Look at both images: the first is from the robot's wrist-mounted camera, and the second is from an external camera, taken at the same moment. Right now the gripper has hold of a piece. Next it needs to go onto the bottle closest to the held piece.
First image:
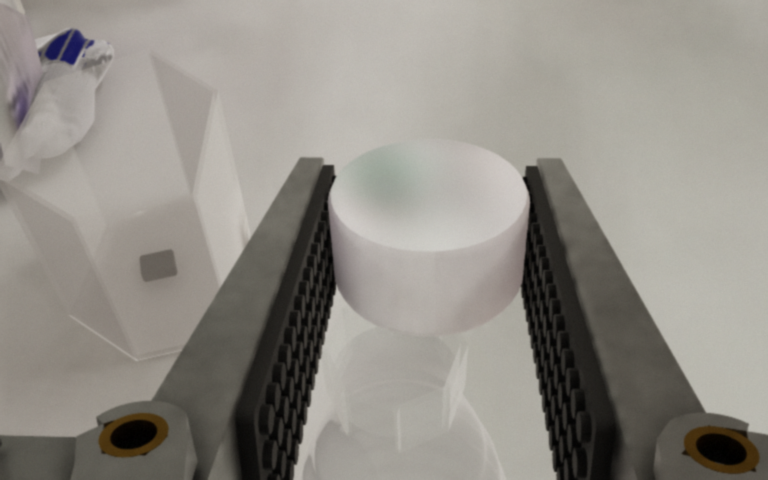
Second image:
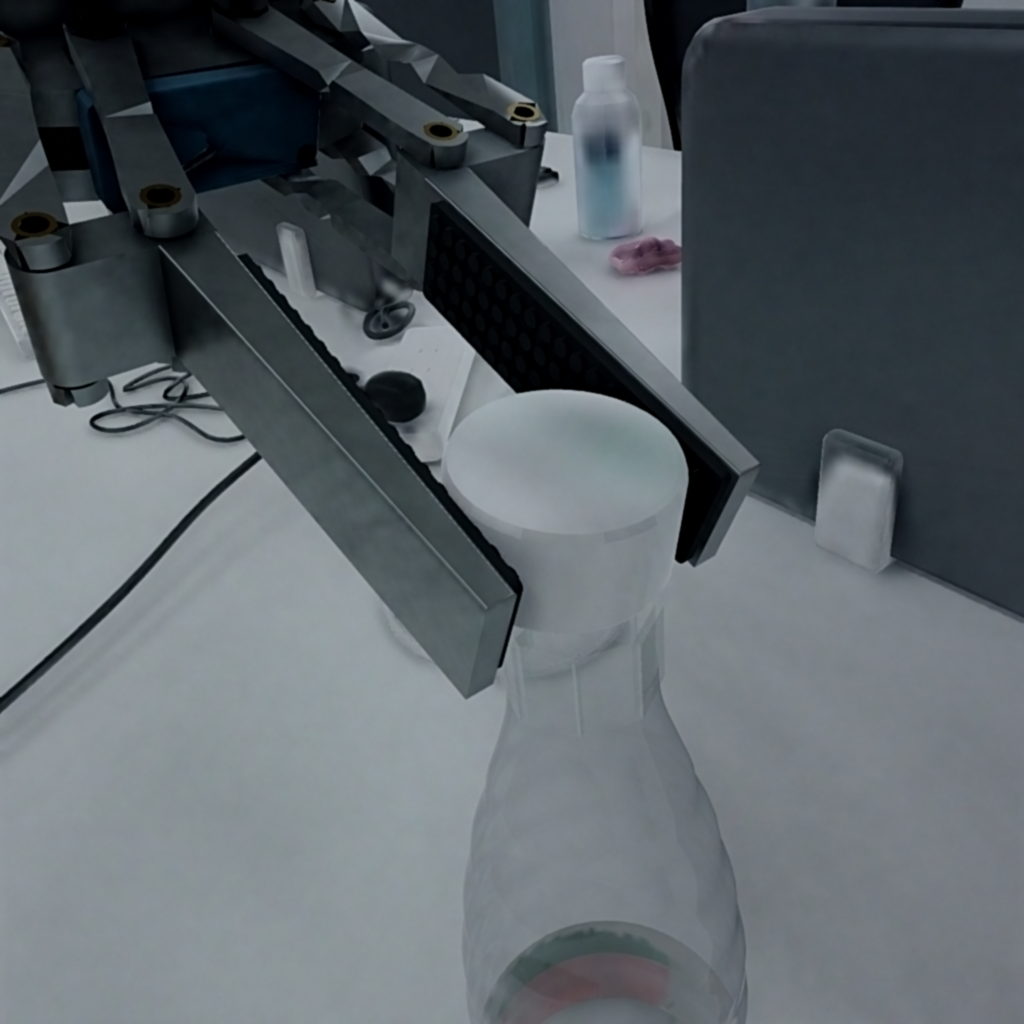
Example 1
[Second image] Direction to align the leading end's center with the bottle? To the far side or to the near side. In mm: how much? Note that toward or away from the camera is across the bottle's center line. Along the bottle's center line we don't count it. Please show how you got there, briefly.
The second image: leading end at (557,555), bottle at (576,607)
The first image: leading end at (428,275), bottle at (393,347)
Let g be the gap along the axis, d the offset away from the second image's camera, and s the offset to the right in the second image
s ≈ -2.1 mm
In the second image it looks 7.7 mm out along the axis: 0.78 g + 0.62 d + 0.01 s = 7.7
In the first image it looks 12.6 mm out along the axis: 0.56 g - 0.63 d + 0.54 s = 12.6
Solving: g = 16.0 mm, d = -7.6 mm
Final answer: far side, 7.6 mm
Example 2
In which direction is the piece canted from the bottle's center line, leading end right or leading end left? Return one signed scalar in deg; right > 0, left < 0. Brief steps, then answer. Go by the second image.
Leading end at (557,555)
10 mm back along its center line: (561,503)
If it were straight, that would be at (552,498)
The difference has a component of 8.4 px right
At about 7.12 px/mm, that's 8.4 / 7.12 = 1.2 mm
Its upper end leans asin(1.2 / 10) = 7° that way, so its leading end points left
Final answer: -7
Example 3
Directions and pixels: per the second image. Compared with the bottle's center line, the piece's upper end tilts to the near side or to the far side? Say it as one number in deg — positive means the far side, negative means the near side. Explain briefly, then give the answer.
Leading end at (557,555)
10 mm back along its center line: (561,503)
If it were straight, that would be at (552,498)
The difference has a component of 5.2 px to the near side
At about 3.77 px/mm, that's 5.2 / 3.77 = 1.4 mm
Its upper end leans asin(1.4 / 10) = 8° that way, so its leading end points to the far side
Final answer: -8
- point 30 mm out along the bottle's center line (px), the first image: (389,243)
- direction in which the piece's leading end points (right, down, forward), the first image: [0.03, 0.79, 0.62]
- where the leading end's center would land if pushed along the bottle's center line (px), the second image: (565,638)
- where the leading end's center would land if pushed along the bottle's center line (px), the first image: (427,327)
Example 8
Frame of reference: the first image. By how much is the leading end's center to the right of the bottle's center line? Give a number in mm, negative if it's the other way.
6.5
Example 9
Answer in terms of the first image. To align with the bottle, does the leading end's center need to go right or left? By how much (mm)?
left, 6.5 mm
